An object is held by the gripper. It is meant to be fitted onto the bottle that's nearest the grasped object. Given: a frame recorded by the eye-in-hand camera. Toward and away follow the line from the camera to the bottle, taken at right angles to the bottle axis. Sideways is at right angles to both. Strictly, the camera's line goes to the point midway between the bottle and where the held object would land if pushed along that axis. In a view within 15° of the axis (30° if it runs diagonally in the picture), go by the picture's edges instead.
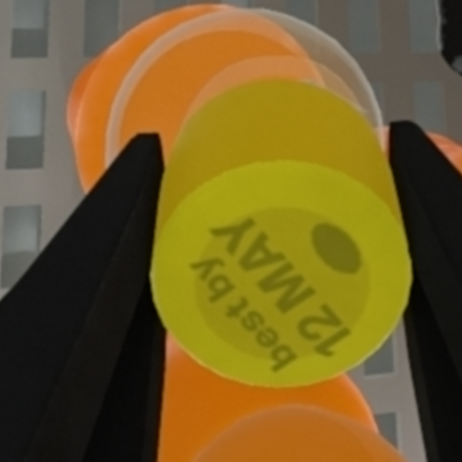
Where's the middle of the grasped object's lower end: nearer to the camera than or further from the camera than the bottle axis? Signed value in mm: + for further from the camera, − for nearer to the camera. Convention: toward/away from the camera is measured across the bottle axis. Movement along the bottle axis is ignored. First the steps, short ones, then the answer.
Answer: Leading end at (276, 179), bottle at (307, 168)
Gap along the axis ≈ 8.4 mm
Pushed straight on, it lands at (260, 173)
Its miss has a component of 43.5 px nearer to the camera
Scale that way ≈ 7.19 px/mm
Offset = 43.5 / 7.19 = 6.1 mm
=> -6.1
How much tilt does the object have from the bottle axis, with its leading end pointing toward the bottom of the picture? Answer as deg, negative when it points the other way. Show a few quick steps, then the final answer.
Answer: Leading end at (276, 179)
10 mm back along its center line: (279, 231)
If it were straight, that would be at (299, 189)
The difference has a component of 46.3 px toward the bottom of the picture
At about 9.34 px/mm, that's 46.3 / 9.34 = 5.0 mm
Its tail end leans asin(5.0 / 10) = 30° that way, so its leading end points toward the top of the picture
=> -30
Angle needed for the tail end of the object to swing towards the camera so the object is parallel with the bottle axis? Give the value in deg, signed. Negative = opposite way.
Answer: -2
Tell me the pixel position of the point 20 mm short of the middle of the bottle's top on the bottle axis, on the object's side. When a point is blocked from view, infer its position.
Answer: (358, 185)
